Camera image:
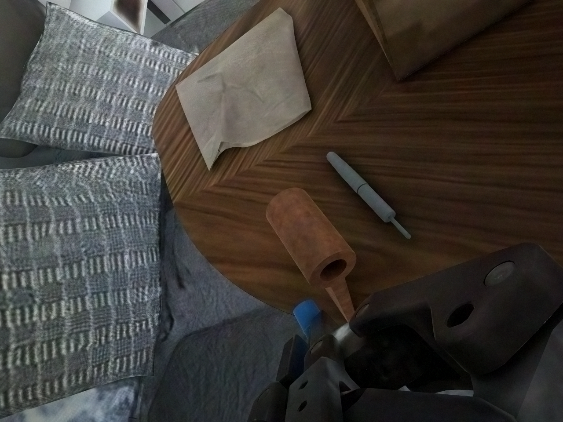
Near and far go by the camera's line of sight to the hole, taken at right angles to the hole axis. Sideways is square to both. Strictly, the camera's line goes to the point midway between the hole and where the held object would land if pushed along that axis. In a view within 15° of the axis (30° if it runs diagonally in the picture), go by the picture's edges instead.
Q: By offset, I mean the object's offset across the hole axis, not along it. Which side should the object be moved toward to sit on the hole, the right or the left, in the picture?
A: right

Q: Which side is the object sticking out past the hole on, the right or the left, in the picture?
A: left

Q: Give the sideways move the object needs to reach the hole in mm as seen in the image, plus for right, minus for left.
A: +19.7 mm

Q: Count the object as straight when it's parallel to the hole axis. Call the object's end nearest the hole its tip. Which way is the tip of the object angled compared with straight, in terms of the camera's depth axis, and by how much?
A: Toward the camera, 7°

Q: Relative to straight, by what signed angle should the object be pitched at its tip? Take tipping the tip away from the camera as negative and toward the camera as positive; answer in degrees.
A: -7°

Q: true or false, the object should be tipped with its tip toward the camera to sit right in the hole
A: false

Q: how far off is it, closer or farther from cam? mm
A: farther, 8.1 mm
